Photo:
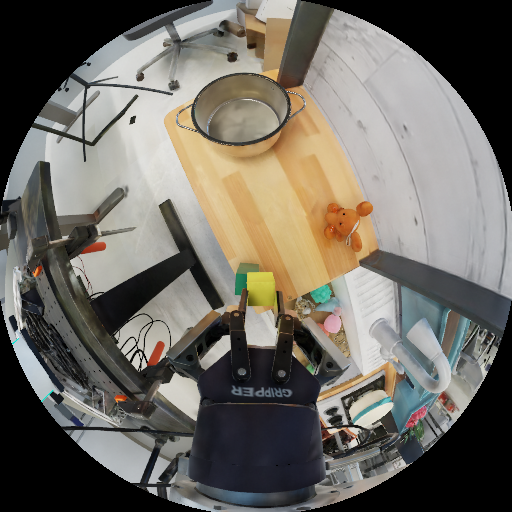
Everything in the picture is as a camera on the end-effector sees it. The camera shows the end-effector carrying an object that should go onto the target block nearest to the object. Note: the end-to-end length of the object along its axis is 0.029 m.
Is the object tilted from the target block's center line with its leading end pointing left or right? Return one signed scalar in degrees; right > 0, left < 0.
-2
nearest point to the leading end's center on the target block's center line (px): (246, 286)
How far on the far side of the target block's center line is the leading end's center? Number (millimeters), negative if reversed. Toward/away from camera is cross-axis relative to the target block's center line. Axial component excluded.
-5.6
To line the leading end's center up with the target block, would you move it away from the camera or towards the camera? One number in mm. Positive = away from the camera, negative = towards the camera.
5.6
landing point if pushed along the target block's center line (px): (259, 282)
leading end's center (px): (259, 283)
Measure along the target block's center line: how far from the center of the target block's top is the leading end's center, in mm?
Unclear at this size: roughly 0 to 16 mm. A closer look would help.
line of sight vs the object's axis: 25°
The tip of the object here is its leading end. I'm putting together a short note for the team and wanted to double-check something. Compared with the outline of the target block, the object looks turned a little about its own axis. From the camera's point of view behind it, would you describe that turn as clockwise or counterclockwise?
Counterclockwise
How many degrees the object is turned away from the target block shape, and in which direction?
5° counterclockwise
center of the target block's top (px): (246, 285)
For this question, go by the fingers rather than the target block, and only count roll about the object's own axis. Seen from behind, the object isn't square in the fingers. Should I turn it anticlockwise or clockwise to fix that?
clockwise
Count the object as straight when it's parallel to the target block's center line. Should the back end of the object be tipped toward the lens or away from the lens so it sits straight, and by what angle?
Toward the lens, 4°
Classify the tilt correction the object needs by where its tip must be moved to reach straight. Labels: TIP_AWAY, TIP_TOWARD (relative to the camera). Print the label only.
TIP_AWAY
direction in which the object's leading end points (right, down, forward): [-0.03, -0.27, 0.96]
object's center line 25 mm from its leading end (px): (260, 292)
